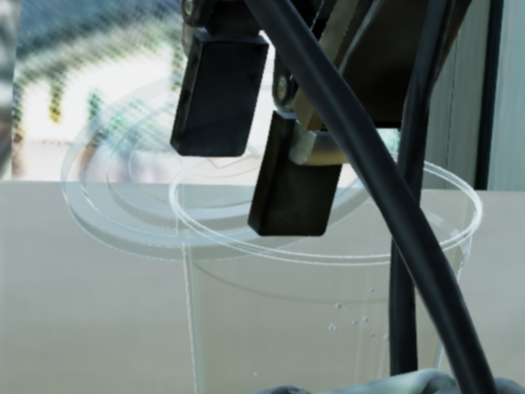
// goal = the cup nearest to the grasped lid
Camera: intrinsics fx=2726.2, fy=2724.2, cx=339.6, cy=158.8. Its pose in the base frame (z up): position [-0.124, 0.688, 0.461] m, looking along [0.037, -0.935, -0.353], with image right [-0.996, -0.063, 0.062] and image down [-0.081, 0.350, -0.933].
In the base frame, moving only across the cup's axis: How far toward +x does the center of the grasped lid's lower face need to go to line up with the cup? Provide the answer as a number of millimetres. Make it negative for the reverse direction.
-27.4
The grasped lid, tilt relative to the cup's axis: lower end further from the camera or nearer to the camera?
further
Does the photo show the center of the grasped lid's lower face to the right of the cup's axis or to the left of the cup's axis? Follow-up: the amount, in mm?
left, 28.9 mm
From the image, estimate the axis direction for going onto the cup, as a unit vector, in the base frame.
[0.00, 0.00, -1.00]
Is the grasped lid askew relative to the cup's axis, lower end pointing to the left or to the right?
right
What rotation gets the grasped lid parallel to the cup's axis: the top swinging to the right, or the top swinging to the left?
right
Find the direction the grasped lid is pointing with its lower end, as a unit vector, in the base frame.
[-0.19, -0.22, -0.96]
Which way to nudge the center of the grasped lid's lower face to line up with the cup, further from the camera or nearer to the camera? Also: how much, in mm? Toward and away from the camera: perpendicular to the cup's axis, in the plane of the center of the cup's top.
further, 22.7 mm
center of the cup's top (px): (326, 196)
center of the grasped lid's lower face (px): (230, 162)
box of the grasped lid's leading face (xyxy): [65, 72, 397, 261]
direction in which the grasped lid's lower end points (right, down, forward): [0.14, 0.83, 0.54]
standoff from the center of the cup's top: 18.0 mm
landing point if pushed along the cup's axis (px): (227, 219)
